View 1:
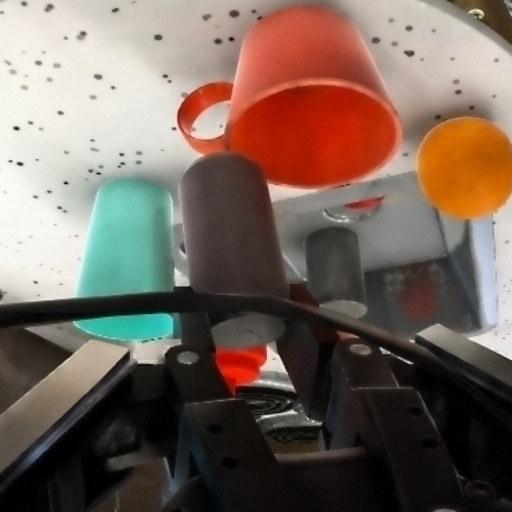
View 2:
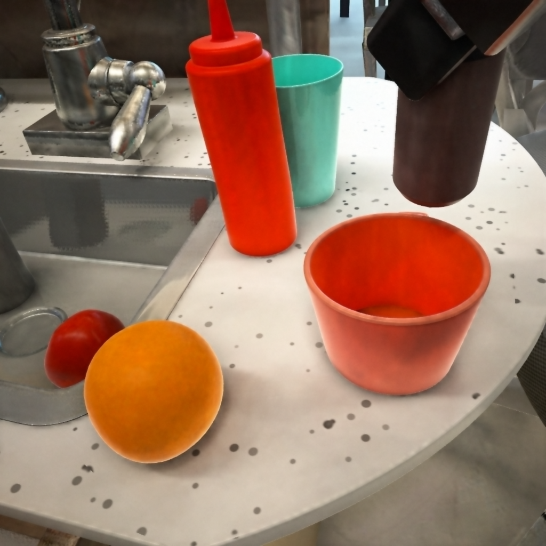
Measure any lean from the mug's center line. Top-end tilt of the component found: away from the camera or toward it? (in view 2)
The top end is tilted 9° toward the camera.
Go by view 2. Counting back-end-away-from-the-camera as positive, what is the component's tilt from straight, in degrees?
-9 degrees
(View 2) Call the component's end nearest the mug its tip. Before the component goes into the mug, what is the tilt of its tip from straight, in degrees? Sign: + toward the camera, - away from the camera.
-9°
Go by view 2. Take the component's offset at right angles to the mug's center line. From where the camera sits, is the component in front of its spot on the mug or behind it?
behind
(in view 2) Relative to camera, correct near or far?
Near
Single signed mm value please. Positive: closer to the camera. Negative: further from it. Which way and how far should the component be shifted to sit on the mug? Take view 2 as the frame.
28.4
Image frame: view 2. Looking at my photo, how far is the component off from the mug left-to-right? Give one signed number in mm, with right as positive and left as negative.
+10.3 mm
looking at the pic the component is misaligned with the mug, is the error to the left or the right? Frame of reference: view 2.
to the right
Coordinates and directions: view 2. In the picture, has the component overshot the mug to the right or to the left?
It has overshot to the right.
